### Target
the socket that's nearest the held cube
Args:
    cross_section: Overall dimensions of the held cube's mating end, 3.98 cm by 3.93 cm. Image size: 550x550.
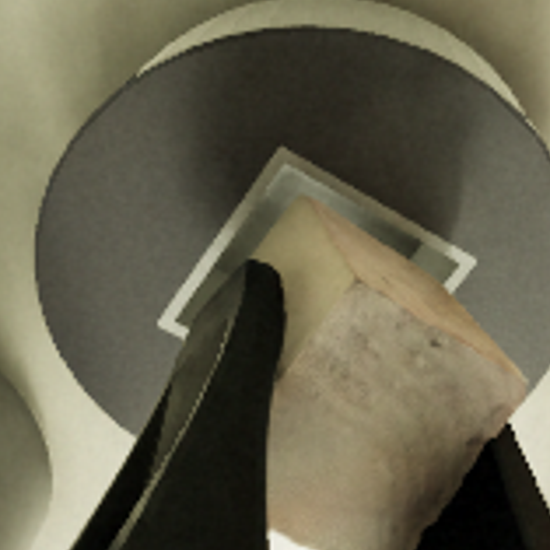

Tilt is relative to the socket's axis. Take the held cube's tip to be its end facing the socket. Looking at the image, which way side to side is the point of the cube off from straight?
Left

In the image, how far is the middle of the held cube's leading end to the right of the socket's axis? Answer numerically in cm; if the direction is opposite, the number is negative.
+0.01

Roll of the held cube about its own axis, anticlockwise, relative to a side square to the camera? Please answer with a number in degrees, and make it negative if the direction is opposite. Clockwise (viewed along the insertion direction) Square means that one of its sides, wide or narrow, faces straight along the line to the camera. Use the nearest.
+31

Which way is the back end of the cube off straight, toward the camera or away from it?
Toward the camera, by 10°.

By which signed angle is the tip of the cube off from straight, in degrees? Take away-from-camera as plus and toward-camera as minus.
+10°

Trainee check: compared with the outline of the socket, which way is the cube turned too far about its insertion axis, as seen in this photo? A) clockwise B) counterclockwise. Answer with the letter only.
A

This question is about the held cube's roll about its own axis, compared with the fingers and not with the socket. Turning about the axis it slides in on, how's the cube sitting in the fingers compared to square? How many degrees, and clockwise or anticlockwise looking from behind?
6 degrees clockwise

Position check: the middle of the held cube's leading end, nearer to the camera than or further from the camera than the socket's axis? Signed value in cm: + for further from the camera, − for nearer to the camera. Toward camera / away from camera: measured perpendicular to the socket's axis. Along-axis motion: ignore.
-0.01
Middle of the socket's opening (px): (317, 292)
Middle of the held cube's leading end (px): (315, 314)
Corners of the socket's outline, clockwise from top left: (281, 160), (461, 263), (348, 404), (173, 321)
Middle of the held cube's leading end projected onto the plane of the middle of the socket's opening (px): (318, 292)
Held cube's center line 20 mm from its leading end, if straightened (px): (307, 384)
